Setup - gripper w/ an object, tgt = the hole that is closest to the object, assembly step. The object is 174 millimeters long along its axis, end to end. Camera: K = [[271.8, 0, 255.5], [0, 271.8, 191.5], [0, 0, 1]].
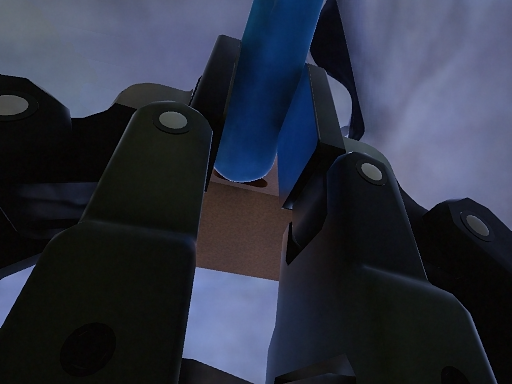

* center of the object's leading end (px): (234, 179)
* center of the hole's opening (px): (240, 177)
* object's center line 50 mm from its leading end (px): (275, 43)
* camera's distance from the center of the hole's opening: 12.1 cm
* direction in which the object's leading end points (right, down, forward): [-0.27, 0.67, 0.69]
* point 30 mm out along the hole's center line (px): (259, 111)
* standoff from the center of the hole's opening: 6 mm
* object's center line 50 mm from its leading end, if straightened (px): (271, 35)
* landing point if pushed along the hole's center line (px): (230, 191)
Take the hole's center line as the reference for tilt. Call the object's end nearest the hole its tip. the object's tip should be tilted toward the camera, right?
yes
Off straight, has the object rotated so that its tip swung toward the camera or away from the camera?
Away from the camera
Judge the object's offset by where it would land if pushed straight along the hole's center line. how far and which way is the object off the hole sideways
3 mm left
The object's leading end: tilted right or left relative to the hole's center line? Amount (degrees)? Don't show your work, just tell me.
left, 1.8°
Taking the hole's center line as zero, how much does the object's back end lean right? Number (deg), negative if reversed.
+1.8
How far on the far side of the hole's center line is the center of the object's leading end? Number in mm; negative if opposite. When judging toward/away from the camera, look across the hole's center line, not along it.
-14
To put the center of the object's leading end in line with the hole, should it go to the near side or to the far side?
far side
